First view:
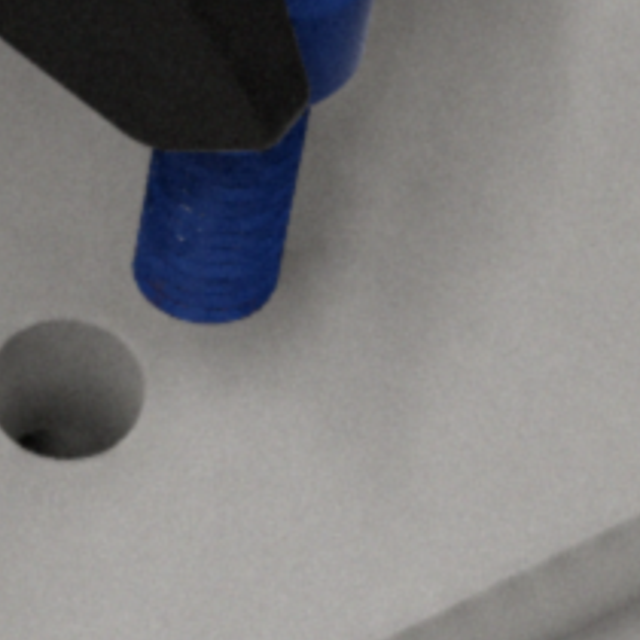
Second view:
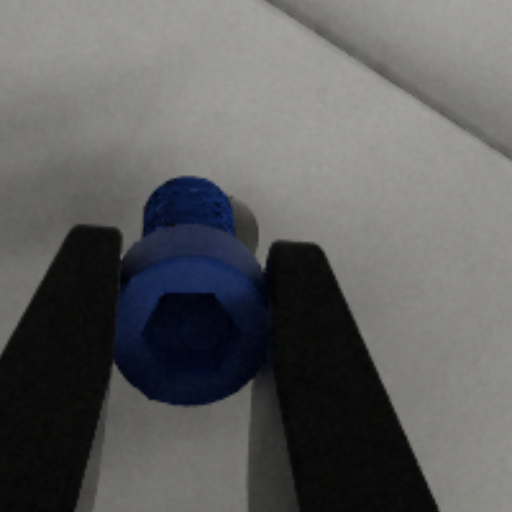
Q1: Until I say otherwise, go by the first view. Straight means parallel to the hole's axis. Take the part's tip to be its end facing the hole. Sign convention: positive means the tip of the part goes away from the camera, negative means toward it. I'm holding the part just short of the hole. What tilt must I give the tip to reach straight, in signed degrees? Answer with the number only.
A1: 15

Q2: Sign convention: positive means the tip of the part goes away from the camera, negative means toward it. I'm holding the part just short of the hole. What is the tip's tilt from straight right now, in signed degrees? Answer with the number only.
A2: -15

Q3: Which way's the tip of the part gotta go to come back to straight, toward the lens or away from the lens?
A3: Away

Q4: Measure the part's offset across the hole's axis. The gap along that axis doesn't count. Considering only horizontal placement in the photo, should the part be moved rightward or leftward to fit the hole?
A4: It should be moved leftward.

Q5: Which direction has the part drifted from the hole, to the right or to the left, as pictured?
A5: It has drifted to the right.

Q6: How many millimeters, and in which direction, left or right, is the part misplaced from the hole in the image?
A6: 7.4 mm, right

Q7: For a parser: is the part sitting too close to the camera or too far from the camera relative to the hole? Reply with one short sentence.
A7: It is too far from the camera.

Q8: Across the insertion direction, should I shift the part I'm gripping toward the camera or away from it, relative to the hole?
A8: I should shift it toward the camera.

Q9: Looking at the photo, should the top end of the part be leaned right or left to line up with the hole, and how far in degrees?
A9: Left, 4°

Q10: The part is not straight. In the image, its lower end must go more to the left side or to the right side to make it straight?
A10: right

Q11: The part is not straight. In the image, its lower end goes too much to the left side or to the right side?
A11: left
